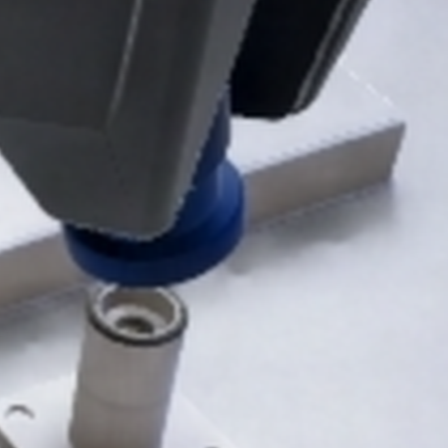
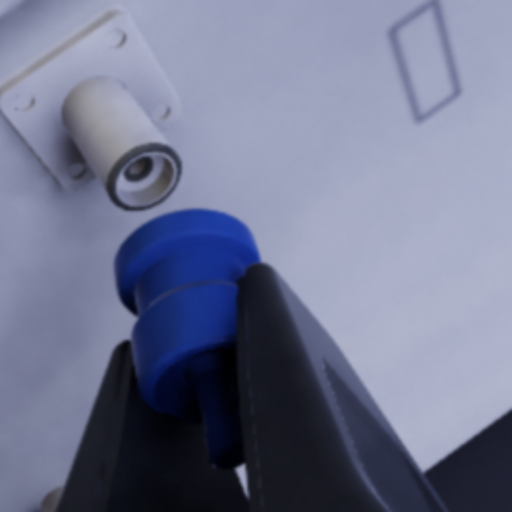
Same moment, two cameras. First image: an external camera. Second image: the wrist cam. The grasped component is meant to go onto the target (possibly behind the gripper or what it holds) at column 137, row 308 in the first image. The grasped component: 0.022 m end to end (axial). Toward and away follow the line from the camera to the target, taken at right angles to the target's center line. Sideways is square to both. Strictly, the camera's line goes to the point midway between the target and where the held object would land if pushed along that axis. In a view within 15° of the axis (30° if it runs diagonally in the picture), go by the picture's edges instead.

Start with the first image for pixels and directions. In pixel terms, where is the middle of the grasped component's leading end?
[154, 226]

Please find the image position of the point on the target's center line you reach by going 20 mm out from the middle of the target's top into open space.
[174, 102]

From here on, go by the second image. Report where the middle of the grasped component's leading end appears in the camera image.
[184, 256]

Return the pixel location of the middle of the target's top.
[146, 180]

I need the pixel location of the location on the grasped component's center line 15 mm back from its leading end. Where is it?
[215, 387]

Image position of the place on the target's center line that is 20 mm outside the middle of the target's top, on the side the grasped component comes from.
[236, 307]

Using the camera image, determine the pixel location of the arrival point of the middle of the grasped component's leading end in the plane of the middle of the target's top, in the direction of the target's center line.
[143, 197]

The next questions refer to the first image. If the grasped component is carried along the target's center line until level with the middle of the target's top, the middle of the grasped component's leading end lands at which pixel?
[137, 325]

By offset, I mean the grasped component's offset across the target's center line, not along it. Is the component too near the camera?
Yes

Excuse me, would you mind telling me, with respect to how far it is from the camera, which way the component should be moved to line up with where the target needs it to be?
Farther from the camera

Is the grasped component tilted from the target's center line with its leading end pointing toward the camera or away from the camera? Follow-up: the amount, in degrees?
Away, 10°
